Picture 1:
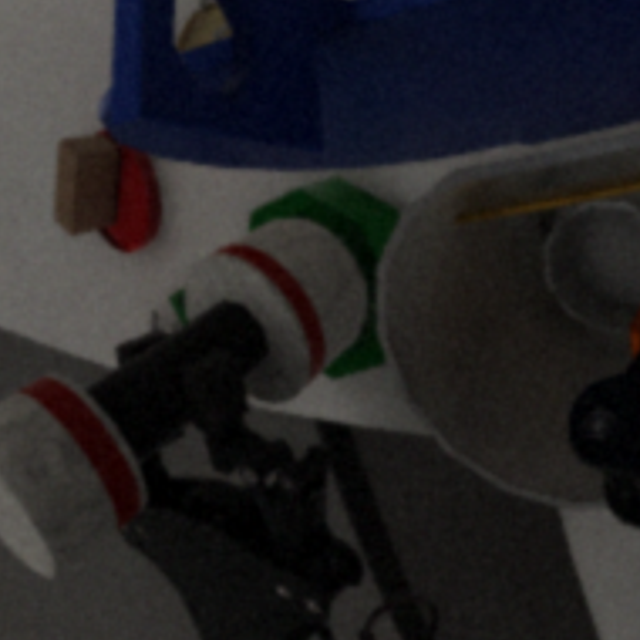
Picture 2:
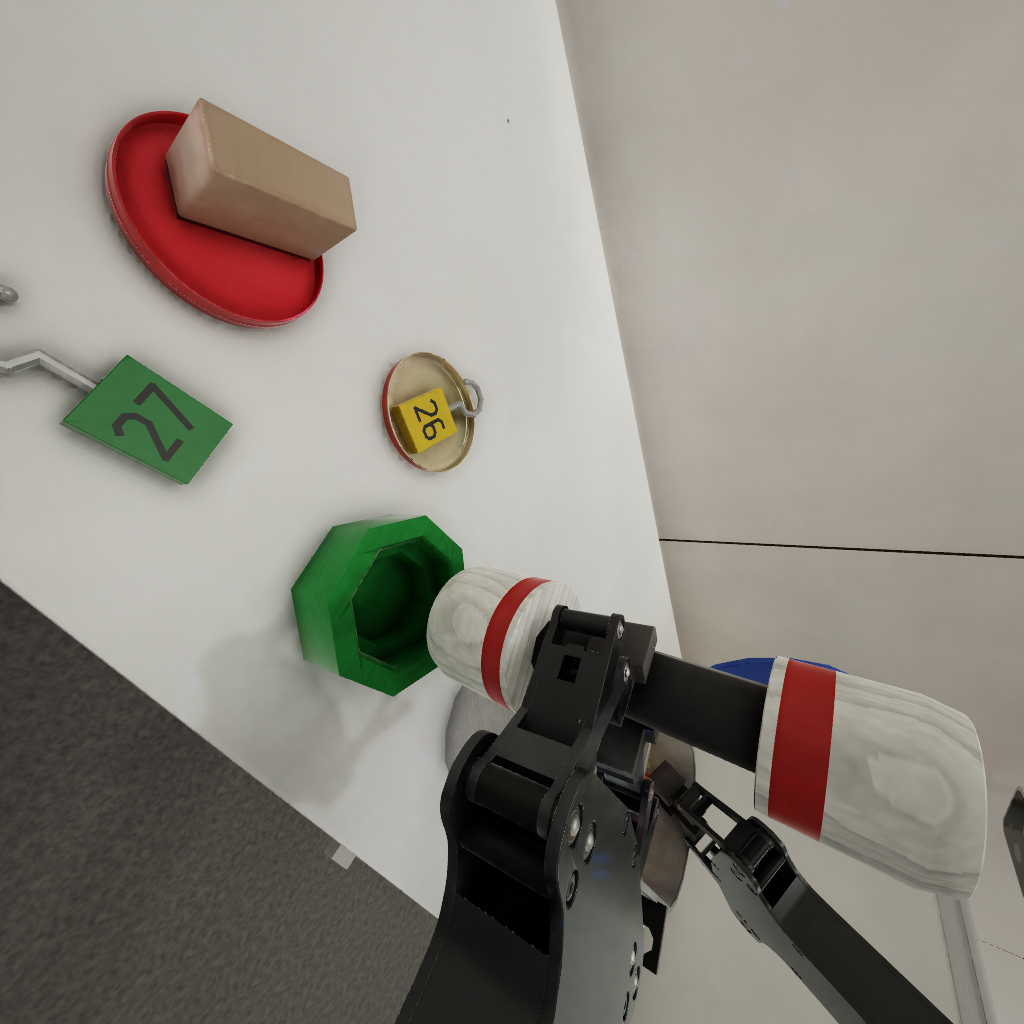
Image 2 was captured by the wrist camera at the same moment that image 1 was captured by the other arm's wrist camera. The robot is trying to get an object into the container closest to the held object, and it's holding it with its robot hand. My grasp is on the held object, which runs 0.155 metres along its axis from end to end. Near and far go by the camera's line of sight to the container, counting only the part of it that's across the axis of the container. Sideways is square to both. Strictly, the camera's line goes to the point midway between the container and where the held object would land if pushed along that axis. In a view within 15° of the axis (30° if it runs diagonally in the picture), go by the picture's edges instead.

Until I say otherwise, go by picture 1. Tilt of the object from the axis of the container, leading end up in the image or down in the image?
Up
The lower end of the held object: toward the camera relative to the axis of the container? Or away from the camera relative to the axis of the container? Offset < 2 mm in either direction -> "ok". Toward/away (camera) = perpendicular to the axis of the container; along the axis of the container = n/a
Toward
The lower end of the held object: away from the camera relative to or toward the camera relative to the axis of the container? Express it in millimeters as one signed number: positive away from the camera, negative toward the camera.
-19.5
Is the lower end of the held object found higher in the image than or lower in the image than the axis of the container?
Higher
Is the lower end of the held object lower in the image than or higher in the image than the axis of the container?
Higher
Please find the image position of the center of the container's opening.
(313, 287)
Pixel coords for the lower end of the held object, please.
(313, 280)
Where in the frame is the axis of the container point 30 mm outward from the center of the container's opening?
(268, 310)
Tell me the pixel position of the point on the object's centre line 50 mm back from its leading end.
(234, 338)
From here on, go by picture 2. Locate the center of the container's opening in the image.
(410, 602)
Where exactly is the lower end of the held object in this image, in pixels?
(467, 618)
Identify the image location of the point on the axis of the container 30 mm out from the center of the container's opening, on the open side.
(458, 612)
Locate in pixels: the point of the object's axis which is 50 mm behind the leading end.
(557, 651)
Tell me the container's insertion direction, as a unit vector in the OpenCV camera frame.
[-0.81, -0.01, 0.58]
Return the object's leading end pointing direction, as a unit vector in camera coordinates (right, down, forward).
[-0.77, -0.09, 0.63]
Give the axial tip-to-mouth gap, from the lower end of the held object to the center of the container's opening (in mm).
19.1 mm
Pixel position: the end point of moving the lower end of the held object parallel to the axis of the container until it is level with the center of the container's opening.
(439, 612)
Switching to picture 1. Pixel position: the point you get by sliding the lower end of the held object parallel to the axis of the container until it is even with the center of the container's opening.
(341, 266)
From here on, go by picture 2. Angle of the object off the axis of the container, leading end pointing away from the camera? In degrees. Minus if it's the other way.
2
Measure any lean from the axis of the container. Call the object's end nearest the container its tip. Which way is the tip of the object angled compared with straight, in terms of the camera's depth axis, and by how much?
Away from the camera, 2°
